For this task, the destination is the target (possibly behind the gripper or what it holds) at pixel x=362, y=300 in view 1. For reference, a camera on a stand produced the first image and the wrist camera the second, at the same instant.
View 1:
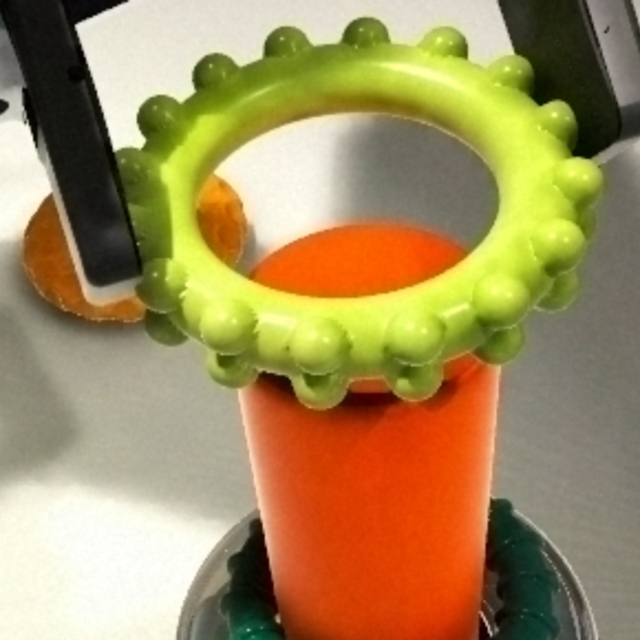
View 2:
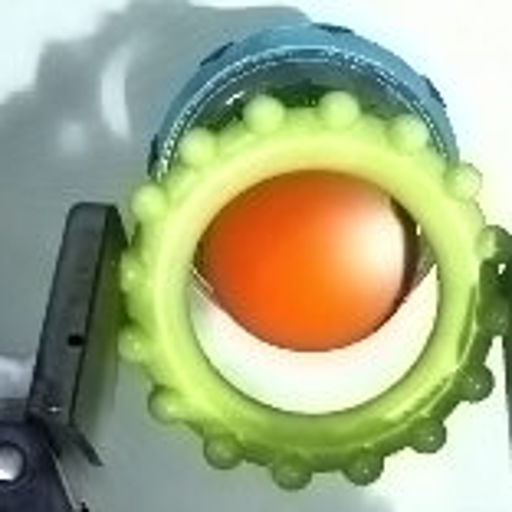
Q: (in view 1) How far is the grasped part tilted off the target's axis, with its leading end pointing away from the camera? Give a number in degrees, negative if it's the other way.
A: 4
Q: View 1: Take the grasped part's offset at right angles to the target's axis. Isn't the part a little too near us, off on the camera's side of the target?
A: No
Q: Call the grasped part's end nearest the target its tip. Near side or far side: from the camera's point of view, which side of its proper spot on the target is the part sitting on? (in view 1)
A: Far side
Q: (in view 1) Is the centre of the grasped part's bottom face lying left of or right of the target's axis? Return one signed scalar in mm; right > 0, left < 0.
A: -1.8
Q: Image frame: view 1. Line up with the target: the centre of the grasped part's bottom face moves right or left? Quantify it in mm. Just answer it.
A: 1.8 mm right
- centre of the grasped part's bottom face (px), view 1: (346, 236)
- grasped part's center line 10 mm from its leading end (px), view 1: (344, 183)
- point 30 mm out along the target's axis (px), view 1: (353, 126)
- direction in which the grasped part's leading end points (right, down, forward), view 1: [0.11, 0.60, 0.79]
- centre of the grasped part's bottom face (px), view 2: (312, 288)
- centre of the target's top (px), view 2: (311, 252)
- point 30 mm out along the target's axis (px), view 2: (314, 289)
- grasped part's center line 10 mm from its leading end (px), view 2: (313, 297)
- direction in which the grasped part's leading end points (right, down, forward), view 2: [0.00, 0.08, 1.00]
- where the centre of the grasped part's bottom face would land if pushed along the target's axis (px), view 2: (312, 278)
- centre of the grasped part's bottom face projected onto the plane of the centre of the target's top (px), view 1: (349, 280)
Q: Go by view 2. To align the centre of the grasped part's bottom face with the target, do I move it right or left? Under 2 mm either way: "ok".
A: ok
